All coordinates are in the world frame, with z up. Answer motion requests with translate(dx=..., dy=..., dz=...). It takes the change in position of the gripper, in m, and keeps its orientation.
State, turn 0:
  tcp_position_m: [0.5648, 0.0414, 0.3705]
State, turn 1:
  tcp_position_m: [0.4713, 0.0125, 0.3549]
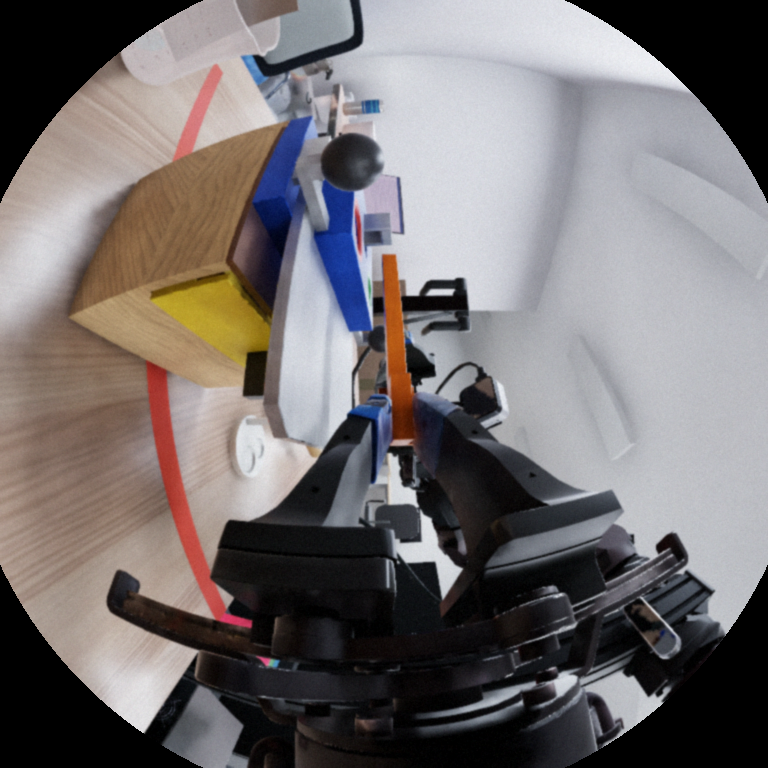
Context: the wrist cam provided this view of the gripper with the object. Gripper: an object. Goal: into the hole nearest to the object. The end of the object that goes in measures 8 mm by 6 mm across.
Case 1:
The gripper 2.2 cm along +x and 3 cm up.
translate(dx=0.0220, dy=0.0000, dz=0.0300)
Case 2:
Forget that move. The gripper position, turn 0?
[0.5648, 0.0414, 0.3705]
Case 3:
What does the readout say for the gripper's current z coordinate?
0.3549 m
